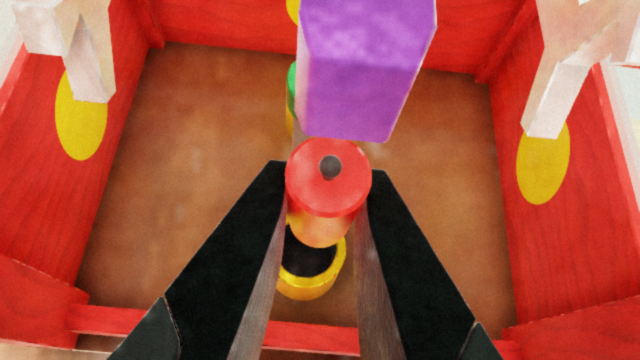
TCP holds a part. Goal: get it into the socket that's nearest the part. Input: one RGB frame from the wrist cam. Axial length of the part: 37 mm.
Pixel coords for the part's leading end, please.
(319, 217)
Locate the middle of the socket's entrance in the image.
(306, 246)
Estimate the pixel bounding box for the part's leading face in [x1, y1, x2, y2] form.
[288, 188, 349, 248]
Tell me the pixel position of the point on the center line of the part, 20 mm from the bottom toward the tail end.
(324, 194)
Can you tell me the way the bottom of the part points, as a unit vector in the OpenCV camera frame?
[-0.05, 0.30, 0.95]
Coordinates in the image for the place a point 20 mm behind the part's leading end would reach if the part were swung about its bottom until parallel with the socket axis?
(327, 180)
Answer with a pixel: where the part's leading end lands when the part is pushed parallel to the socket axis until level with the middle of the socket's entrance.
(316, 232)
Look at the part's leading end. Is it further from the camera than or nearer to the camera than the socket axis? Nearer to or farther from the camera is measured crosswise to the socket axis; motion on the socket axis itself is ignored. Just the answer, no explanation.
further
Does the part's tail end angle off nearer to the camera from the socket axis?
yes
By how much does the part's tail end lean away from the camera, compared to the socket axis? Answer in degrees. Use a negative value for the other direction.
-8
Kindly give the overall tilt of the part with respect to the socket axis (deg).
8
